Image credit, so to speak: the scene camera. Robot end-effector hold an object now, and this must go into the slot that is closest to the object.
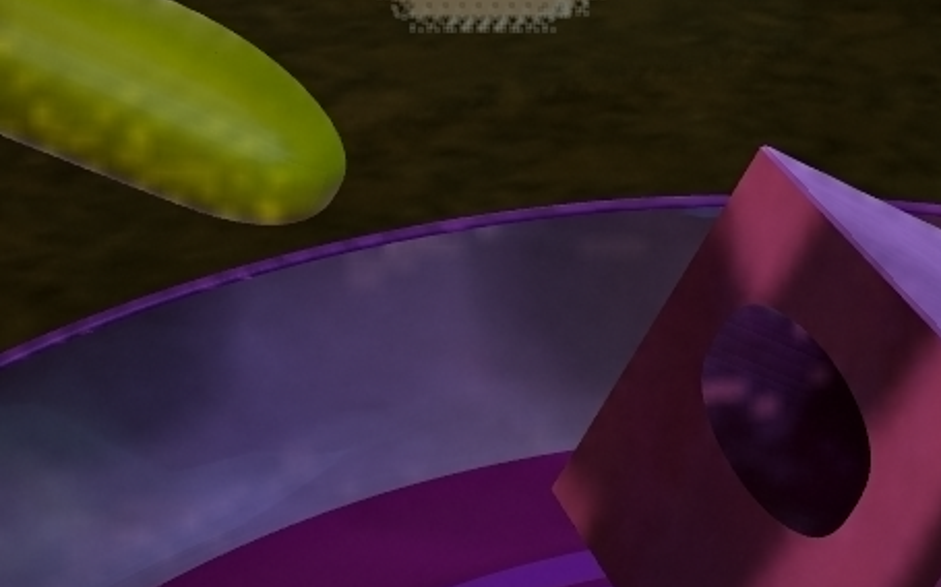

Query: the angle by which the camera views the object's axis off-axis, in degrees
66.5 degrees
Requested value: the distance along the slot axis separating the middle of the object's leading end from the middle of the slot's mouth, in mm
36 mm
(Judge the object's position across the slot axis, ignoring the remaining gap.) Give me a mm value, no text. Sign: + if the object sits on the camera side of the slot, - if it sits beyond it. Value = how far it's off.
-6
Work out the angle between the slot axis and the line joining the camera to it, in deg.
55.7 degrees
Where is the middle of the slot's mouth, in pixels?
(782, 416)
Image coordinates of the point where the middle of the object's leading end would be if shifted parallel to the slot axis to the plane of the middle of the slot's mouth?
(760, 340)
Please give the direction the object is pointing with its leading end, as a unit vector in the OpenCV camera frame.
[0.70, 0.32, 0.64]
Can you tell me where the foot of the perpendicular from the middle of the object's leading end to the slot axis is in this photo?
(342, 243)
